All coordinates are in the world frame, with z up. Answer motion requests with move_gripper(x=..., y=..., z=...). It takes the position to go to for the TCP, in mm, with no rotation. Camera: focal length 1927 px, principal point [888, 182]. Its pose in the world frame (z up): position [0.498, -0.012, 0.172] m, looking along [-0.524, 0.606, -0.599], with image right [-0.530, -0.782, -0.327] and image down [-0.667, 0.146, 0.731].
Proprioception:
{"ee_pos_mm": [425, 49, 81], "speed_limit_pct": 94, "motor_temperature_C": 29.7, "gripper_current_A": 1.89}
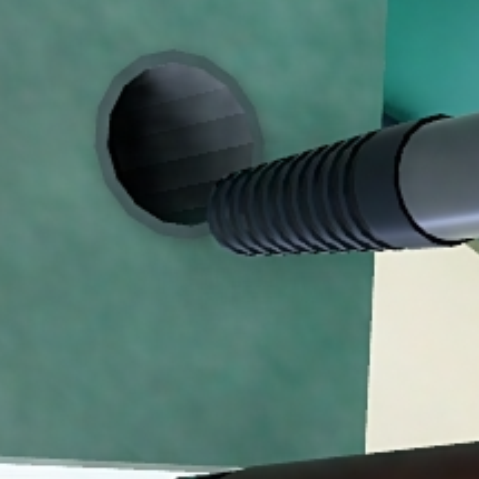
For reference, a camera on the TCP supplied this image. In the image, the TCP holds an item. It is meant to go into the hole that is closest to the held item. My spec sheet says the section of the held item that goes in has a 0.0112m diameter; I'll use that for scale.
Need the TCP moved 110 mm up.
move_gripper(x=425, y=49, z=191)
